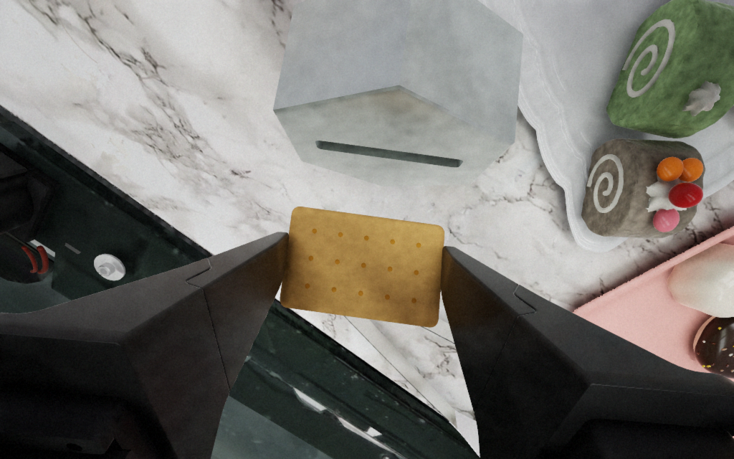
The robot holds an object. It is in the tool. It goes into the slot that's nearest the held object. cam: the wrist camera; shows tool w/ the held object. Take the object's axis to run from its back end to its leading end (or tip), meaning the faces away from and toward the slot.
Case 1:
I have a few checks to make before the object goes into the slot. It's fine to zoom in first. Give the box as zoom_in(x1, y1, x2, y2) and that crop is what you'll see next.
zoom_in(240, 60, 580, 400)
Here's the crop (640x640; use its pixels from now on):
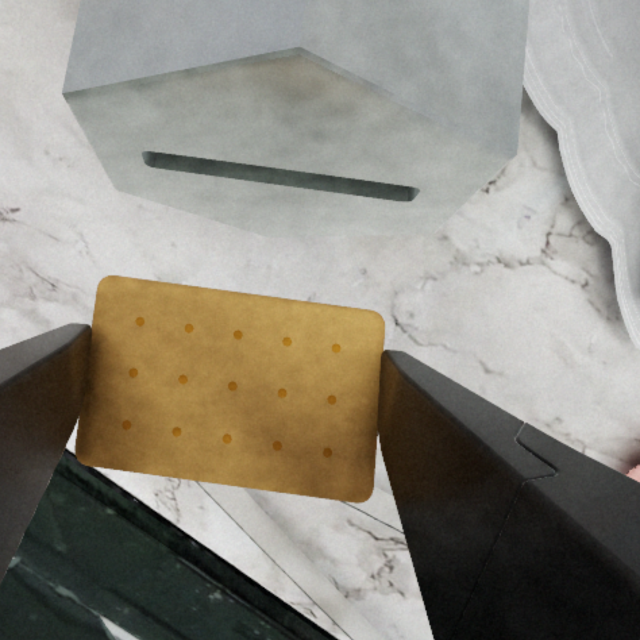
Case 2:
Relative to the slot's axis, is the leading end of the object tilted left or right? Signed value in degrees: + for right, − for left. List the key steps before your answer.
Leading end at (242, 294)
30 mm back along its center line: (221, 444)
If it were straight, that would be at (220, 444)
The difference has a component of 1.4 px right
At about 5.12 px/mm, that's 1.4 / 5.12 = 0.3 mm
Its back end leans asin(0.3 / 30) = 1° that way, so its leading end points left
=> -1
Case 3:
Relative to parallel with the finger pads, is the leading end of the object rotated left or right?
right
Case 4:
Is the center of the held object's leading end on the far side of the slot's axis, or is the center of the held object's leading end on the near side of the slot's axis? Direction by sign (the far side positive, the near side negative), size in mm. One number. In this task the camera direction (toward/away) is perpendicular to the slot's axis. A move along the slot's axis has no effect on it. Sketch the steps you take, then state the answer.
Leading end at (242, 294), slot at (279, 177)
Gap along the axis ≈ 27.4 mm
Pushed straight in, it lands at (261, 166)
Its miss has a component of 7.6 px to the near side
Scale that way ≈ 1.83 px/mm
Offset = 7.6 / 1.83 = 4.2 mm
=> -4.2
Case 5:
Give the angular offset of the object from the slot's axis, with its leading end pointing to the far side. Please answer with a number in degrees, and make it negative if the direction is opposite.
-1
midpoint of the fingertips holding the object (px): (241, 352)
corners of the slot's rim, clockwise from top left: (139, 149), (422, 188), (411, 203), (146, 166)
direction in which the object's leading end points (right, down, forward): [0.13, -0.98, 0.13]
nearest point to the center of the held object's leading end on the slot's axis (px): (261, 300)
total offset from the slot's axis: 5.8 mm
